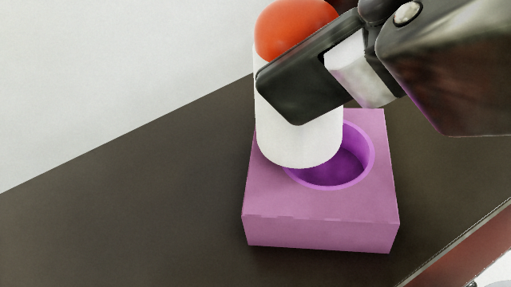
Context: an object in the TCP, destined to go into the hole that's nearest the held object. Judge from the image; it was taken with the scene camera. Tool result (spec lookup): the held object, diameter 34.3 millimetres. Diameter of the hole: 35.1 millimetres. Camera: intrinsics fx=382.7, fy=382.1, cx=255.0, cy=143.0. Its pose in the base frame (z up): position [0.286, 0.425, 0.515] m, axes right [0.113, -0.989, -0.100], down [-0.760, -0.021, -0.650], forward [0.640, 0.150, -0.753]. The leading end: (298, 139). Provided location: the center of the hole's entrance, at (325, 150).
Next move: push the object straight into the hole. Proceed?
Not yet. Swing the object's top 3° toward the camera, pivoting on its leading end. Shift the object 11 mm right and 3 mm toward the camera. Then push it straight in.

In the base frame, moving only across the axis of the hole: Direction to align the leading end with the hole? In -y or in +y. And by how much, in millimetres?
-y, 11 mm

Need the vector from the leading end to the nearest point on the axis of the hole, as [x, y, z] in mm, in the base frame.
[-2.9, -10.8, 0.0]

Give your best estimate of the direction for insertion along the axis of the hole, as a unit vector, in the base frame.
[0.00, 0.00, -1.00]

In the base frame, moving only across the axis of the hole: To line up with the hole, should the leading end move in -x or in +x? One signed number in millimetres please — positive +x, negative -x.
-3

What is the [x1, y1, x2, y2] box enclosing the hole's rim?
[282, 119, 369, 186]

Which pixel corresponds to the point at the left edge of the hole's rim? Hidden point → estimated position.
(282, 149)

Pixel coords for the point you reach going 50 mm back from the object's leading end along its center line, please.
(297, 29)

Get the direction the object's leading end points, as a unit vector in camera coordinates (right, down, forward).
[0.09, 0.69, 0.72]

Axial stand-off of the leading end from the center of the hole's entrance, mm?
4 mm

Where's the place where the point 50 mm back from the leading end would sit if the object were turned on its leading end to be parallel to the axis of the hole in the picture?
(296, 33)

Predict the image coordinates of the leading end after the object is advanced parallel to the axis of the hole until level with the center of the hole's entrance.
(299, 144)

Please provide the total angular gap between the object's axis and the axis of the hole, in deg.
3°

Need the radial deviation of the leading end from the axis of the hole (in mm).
11 mm
